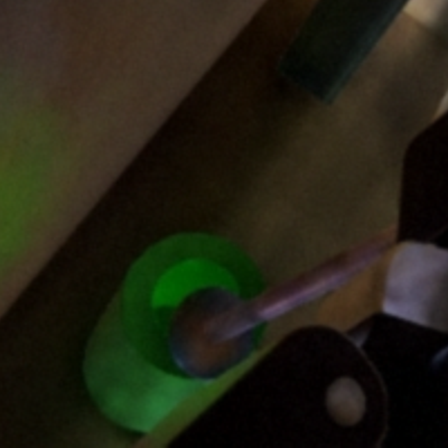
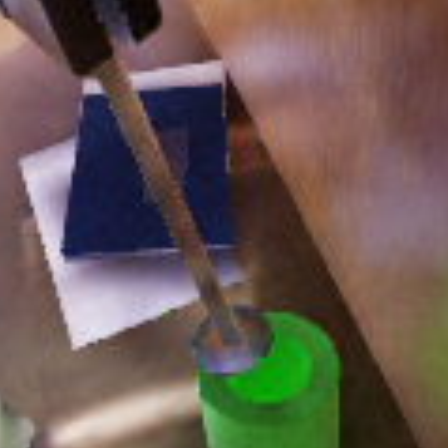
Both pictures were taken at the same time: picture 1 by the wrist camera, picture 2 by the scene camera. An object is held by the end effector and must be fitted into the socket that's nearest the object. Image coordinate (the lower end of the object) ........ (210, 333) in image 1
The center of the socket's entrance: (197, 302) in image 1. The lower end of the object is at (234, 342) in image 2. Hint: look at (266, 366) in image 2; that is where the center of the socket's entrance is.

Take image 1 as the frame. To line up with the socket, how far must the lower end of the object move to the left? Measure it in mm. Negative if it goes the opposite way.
2.9
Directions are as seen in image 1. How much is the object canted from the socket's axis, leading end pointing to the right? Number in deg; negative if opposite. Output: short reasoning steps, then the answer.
Leading end at (210, 333)
50 mm back along its center line: (322, 277)
If it were straight, that would be at (289, 239)
The difference has a component of 38.6 px to the right
At about 5.35 px/mm, that's 38.6 / 5.35 = 7.2 mm
Its back end leans asin(7.2 / 50) = 8° that way, so its leading end points to the left
=> -8
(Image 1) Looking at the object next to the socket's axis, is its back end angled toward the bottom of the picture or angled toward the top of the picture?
Down
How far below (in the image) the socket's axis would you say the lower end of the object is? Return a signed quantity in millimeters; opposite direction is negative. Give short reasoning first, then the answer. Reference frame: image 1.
Leading end at (210, 333), socket at (197, 302)
Gap along the axis ≈ 4.4 mm
Pushed straight in, it lands at (204, 340)
Its miss has a component of 35.5 px toward the bottom of the picture
Scale that way ≈ 4.58 px/mm
Offset = 35.5 / 4.58 = 7.8 mm
=> 7.8
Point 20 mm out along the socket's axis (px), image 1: (224, 268)
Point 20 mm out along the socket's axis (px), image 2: (262, 312)
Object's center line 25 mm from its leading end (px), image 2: (203, 275)
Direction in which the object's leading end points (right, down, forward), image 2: [0.31, 0.57, 0.76]
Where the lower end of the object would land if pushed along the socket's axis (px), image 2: (235, 353)
